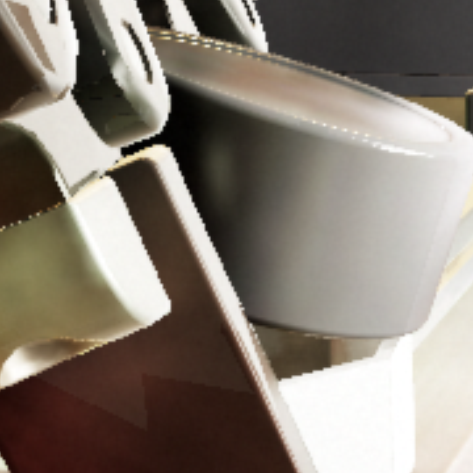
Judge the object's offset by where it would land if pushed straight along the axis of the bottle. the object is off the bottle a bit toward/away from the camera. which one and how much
away, 2.7 mm
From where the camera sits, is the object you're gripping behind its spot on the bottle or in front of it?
Behind
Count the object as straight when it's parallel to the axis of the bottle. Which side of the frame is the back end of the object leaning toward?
Right
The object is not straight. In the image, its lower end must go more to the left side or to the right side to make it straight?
right
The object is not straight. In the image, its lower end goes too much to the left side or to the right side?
left
